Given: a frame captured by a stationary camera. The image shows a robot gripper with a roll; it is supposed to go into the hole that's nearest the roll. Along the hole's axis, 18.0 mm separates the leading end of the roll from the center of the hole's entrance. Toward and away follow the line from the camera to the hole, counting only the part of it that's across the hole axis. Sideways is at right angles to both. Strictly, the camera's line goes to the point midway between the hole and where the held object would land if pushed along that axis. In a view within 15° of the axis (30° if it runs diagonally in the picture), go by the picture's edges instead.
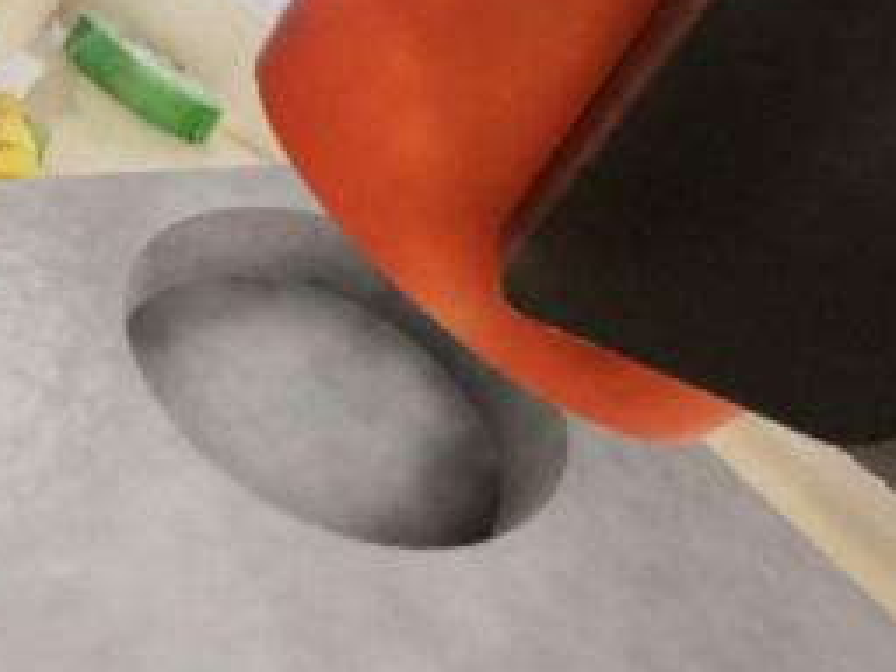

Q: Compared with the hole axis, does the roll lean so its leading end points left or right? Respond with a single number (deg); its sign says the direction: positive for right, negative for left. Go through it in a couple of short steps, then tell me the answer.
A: Leading end at (483, 218)
10 mm back along its center line: (582, 121)
If it were straight, that would be at (559, 112)
The difference has a component of 24.9 px right
At about 12.63 px/mm, that's 24.9 / 12.63 = 2.0 mm
Its tail end leans asin(2.0 / 10) = 12° that way, so its leading end points left
Answer: -12

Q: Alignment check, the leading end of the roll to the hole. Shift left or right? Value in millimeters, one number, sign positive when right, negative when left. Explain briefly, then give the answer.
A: Leading end at (483, 218), hole at (346, 344)
Gap along the axis ≈ 18.0 mm
Pushed straight in, it lands at (386, 354)
Its miss has a component of 39.5 px right
Scale that way ≈ 8.85 px/mm
Offset = 39.5 / 8.85 = 4.5 mm
Answer: -4.5
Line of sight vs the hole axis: 55°
